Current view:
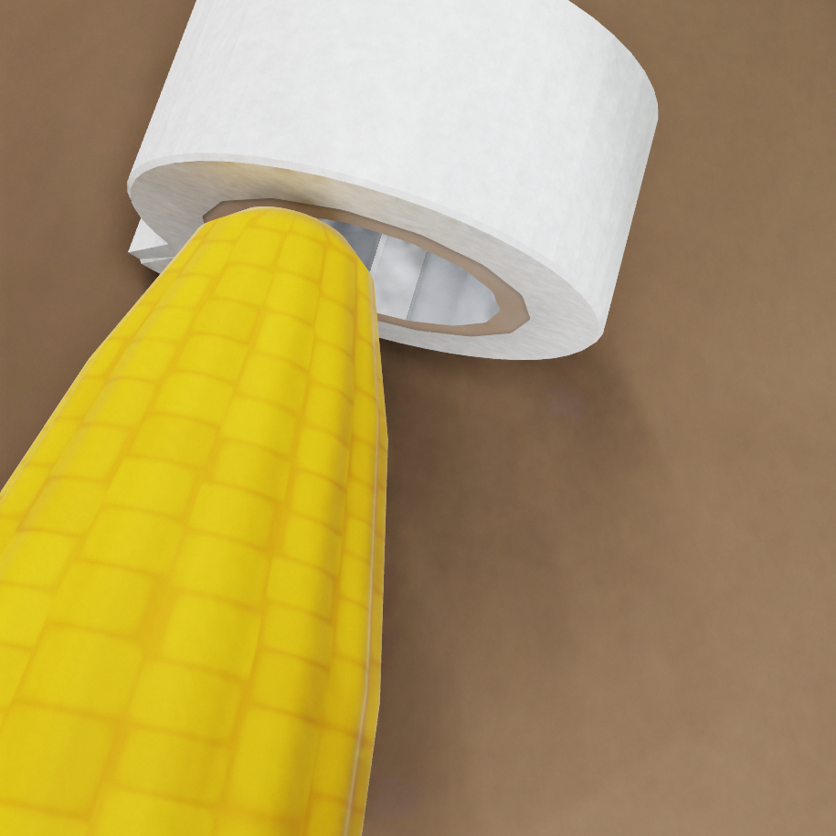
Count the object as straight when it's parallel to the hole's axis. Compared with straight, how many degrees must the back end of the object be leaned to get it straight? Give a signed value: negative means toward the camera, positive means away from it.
+7°

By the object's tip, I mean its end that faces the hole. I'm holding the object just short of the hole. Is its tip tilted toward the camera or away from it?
Away from the camera.

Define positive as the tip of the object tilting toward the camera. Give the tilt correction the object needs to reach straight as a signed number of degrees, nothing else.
7

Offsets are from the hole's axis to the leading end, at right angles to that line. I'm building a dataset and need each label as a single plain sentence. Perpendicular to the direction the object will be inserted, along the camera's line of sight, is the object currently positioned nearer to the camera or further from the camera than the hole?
It is positioned nearer to the camera.

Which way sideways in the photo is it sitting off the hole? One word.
left
